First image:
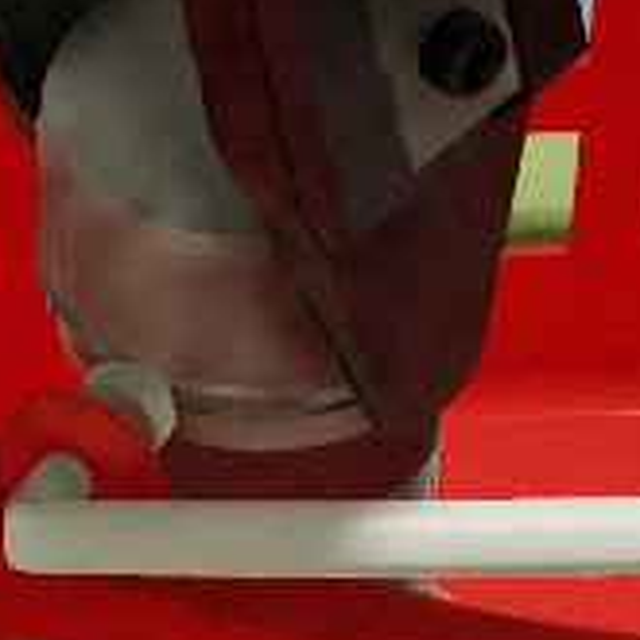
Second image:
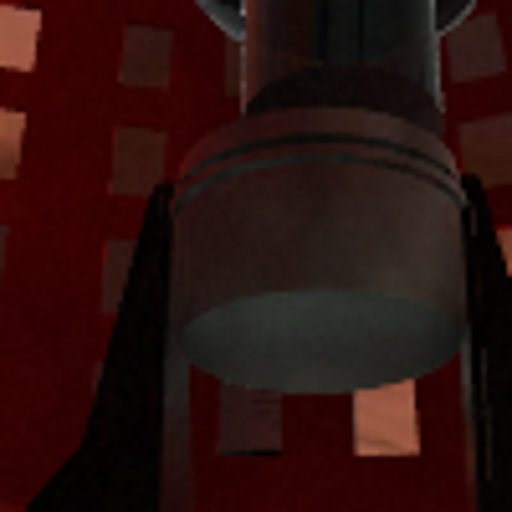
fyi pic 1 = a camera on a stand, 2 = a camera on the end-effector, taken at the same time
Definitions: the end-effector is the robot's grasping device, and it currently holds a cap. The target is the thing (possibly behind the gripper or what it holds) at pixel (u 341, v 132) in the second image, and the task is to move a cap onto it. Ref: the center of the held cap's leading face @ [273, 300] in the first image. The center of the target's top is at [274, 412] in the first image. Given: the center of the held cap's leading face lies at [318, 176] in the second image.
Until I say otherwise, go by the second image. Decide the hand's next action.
Tilt the cap's back end 8 degrees towards the camera, pivoting on its leading end. Move the cap 2 mm right and 2 mm away from the camera. Then slide it straight on.
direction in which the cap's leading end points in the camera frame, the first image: [0.06, 0.72, 0.69]
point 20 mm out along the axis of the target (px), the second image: [343, 291]
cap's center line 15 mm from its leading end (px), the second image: [320, 311]
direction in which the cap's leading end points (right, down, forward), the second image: [0.01, -0.90, 0.43]
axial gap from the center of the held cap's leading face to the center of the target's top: 7 mm
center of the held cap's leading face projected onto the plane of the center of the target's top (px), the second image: [317, 123]
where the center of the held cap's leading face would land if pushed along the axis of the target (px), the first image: [268, 384]
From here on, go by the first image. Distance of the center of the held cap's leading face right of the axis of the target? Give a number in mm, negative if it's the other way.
0
